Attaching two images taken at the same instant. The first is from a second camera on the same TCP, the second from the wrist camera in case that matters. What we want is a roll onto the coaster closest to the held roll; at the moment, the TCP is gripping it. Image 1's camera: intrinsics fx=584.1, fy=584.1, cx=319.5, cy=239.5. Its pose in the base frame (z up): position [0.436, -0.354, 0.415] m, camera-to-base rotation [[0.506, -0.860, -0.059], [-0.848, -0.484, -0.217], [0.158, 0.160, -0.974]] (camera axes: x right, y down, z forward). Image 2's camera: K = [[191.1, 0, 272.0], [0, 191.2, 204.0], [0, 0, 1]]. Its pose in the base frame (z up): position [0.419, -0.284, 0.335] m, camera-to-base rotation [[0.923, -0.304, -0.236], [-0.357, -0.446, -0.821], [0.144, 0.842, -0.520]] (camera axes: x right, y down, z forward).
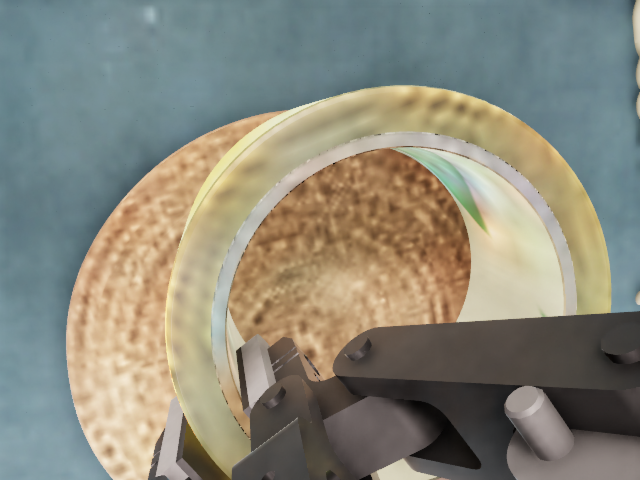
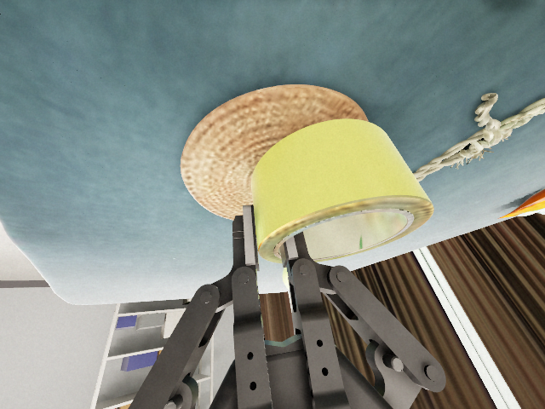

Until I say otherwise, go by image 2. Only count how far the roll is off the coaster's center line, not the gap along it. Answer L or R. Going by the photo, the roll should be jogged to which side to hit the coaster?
L
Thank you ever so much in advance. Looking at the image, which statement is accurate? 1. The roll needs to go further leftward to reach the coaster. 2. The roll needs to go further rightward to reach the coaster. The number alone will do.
1
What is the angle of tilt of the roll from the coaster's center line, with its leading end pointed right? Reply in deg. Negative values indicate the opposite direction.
0
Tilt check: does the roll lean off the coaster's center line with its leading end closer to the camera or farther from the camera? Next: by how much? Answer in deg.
1° closer
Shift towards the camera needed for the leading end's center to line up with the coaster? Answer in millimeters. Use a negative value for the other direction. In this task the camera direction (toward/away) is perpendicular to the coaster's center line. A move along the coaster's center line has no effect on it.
-10.8
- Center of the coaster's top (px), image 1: [316, 351]
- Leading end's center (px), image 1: [351, 271]
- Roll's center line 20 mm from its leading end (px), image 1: [368, 289]
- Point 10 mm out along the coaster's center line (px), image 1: [321, 363]
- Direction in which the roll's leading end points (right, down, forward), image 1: [-0.17, -0.18, 0.97]
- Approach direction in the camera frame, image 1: [-0.16, -0.16, 0.97]
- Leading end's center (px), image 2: [317, 178]
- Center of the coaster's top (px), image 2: [280, 182]
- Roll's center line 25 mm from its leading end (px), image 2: [327, 207]
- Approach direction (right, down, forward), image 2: [-0.14, -0.84, 0.52]
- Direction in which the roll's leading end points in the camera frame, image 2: [-0.14, -0.86, 0.50]
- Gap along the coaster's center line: 14.5 mm
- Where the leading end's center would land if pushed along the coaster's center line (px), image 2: [312, 164]
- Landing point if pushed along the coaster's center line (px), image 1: [342, 262]
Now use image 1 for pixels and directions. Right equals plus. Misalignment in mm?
8.3 mm
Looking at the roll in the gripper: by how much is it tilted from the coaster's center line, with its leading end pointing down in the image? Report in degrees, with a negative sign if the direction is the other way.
-1
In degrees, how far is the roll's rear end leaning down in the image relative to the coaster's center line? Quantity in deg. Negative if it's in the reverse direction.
1
